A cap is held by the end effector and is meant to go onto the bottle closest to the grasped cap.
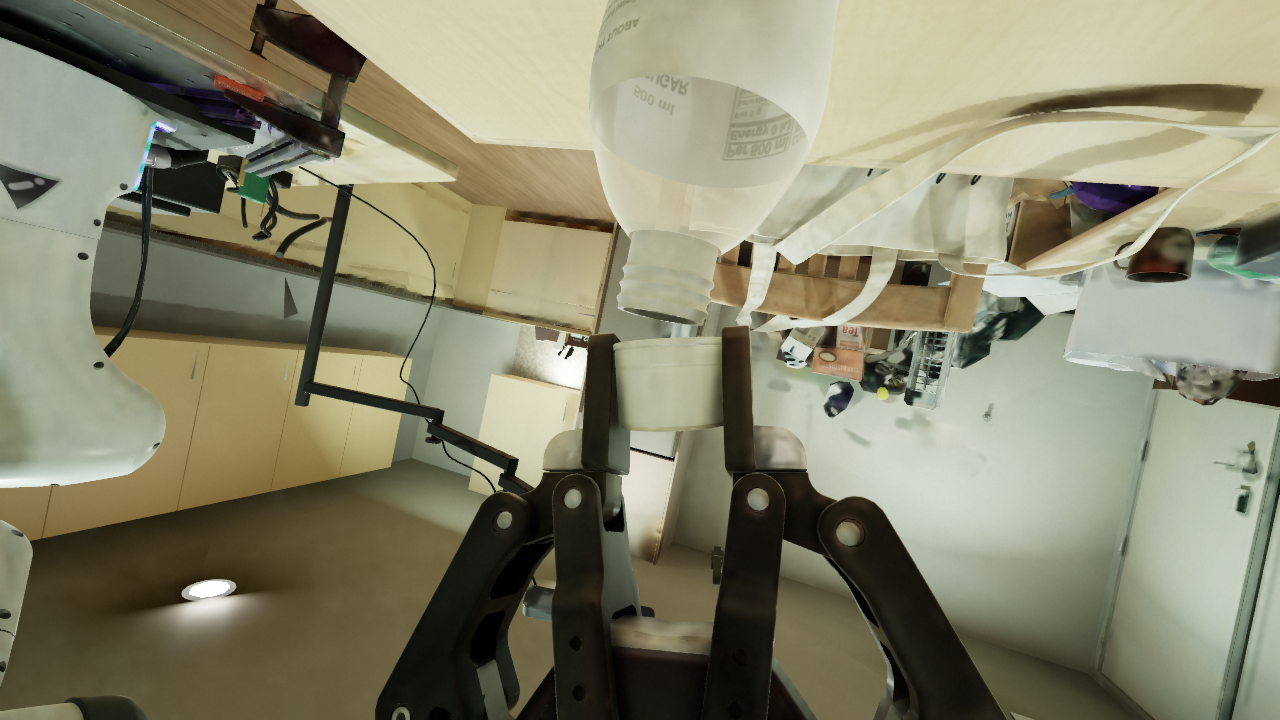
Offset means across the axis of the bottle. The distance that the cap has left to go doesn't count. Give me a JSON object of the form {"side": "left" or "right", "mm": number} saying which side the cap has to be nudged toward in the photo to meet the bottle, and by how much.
{"side": "left", "mm": 4.2}
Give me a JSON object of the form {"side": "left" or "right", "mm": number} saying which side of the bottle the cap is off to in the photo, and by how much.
{"side": "right", "mm": 4.2}
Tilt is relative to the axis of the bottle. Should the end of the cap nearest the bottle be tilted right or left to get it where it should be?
right
